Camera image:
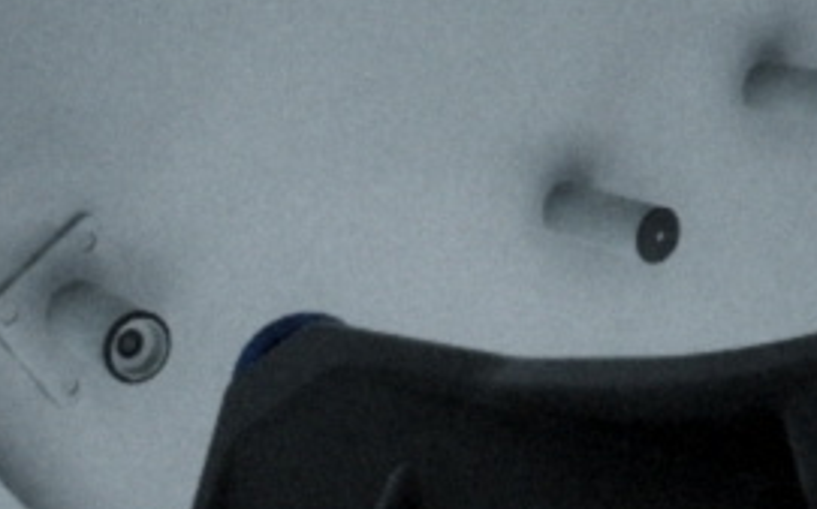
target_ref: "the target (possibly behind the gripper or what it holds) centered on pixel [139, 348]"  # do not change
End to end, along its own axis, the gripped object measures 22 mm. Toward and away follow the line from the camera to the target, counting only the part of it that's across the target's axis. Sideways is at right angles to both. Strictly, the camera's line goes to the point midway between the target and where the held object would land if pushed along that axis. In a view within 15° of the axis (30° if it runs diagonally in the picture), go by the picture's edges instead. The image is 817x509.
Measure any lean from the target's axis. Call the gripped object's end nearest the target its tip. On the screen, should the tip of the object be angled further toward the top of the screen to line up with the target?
No
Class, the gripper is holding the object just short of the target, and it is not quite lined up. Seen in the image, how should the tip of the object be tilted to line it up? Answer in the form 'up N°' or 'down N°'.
down 11°
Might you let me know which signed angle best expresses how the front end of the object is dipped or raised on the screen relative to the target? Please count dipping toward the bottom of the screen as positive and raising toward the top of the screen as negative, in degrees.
-11°
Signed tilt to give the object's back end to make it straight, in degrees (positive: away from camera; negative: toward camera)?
+10°
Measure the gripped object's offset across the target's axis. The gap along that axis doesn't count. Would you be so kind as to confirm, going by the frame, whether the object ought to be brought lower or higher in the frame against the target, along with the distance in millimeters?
Lower, 5.1 mm
